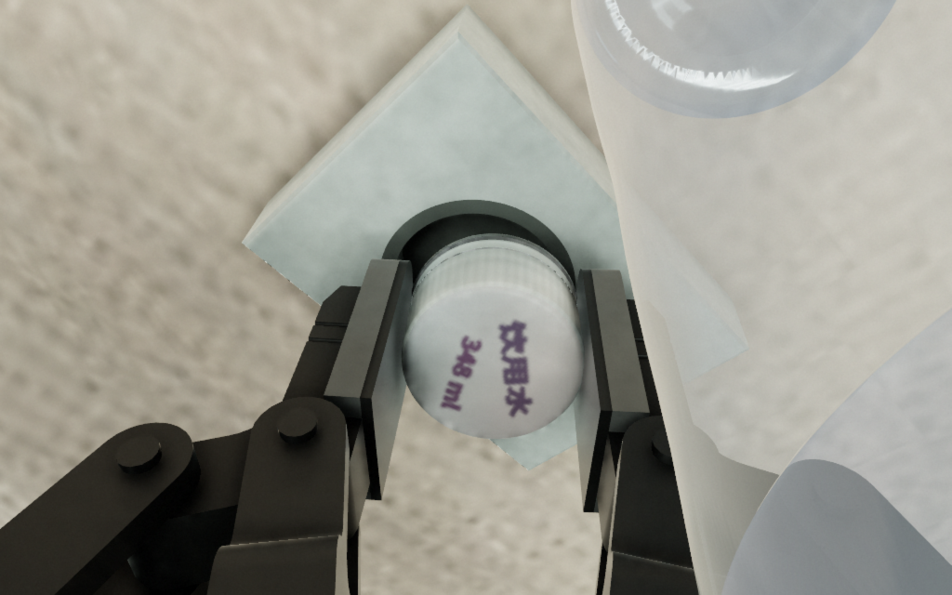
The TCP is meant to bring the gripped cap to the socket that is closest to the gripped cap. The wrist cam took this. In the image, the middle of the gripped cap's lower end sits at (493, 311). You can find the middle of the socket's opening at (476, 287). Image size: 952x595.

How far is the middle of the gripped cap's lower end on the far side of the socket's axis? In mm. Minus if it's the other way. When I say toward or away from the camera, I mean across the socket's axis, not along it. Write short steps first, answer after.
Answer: Leading end at (493, 311), socket at (476, 287)
Gap along the axis ≈ 9.6 mm
Pushed straight in, it lands at (496, 282)
Its miss has a component of 7.1 px towards the camera
Scale that way ≈ 4.14 px/mm
Offset = 7.1 / 4.14 = 1.7 mm
So: -1.7
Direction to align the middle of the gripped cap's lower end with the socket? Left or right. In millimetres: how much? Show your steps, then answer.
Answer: Leading end at (493, 311), socket at (476, 287)
Gap along the axis ≈ 9.6 mm
Pushed straight in, it lands at (496, 282)
Its miss has a component of 18.9 px right
Scale that way ≈ 5.05 px/mm
Offset = 18.9 / 5.05 = 3.7 mm
So: Left, 3.7 mm
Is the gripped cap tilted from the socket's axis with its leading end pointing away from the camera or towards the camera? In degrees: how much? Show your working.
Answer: If it were straight, the gripped cap would be seen about 37° from end-on
It's seen about 28° from end-on
Its tail end leans 37 - 28 = 9° towards the camera, so its leading end points away from the camera
So: Away, 9°
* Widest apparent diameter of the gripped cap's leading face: 168 px
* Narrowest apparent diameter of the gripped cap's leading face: 148 px
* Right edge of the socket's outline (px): (560, 296)
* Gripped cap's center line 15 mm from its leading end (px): (490, 353)
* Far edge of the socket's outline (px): (470, 350)
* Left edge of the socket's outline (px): (393, 277)
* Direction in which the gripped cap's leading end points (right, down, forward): [0.06, -0.45, 0.89]
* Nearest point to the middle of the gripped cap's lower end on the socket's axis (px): (472, 316)
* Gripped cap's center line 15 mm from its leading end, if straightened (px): (488, 365)
